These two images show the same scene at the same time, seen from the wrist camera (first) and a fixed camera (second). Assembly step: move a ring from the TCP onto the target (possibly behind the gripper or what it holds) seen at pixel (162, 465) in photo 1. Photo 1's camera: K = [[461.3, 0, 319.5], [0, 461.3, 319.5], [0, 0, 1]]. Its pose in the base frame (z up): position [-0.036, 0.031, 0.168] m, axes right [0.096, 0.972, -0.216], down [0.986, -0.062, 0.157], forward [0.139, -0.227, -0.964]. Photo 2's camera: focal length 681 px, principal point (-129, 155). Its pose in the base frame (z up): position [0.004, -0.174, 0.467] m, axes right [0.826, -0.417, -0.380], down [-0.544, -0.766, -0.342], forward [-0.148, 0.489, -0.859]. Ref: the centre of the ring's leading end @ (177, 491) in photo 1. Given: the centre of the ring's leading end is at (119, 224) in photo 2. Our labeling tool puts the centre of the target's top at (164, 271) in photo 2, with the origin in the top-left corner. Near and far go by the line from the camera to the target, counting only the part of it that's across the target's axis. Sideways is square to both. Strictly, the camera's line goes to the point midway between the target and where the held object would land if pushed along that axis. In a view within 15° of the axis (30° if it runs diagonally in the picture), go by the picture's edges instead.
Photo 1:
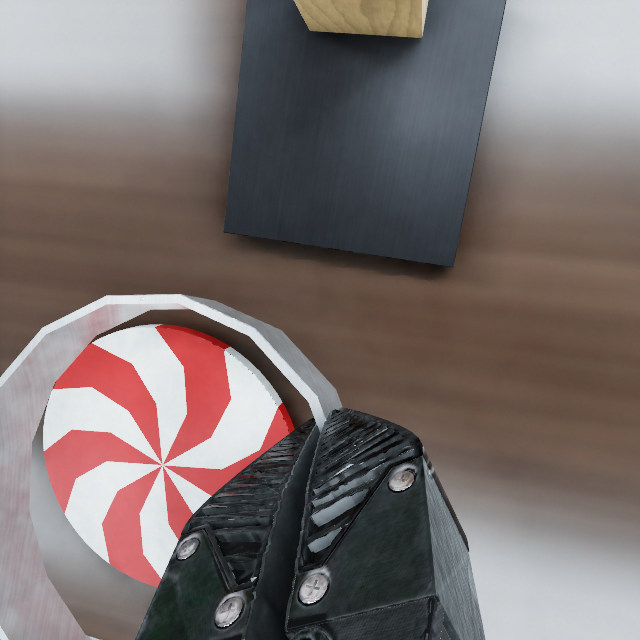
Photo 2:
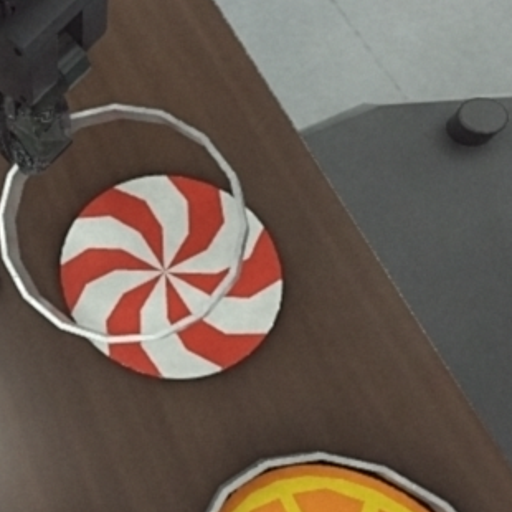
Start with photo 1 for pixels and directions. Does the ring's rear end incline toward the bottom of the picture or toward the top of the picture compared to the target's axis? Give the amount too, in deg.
11° up

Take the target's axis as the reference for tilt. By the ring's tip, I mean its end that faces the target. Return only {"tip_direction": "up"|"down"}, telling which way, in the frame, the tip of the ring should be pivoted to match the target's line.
{"tip_direction": "up"}

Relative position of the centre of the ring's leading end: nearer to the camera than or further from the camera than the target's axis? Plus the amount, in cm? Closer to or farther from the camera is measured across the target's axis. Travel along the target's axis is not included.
3.1 cm nearer

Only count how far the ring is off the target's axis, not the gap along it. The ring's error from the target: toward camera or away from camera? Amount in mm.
Toward camera, 31 mm.
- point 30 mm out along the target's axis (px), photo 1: (122, 498)
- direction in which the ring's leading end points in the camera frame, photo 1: [0.26, 0.05, 0.96]
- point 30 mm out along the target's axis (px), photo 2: (164, 262)
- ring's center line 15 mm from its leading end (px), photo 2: (113, 221)
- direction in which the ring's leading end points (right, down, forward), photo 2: [0.53, 0.19, 0.82]
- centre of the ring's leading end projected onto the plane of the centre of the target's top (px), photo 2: (123, 239)
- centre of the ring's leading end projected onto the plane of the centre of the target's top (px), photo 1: (222, 446)

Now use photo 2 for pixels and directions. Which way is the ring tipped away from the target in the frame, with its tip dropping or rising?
rising
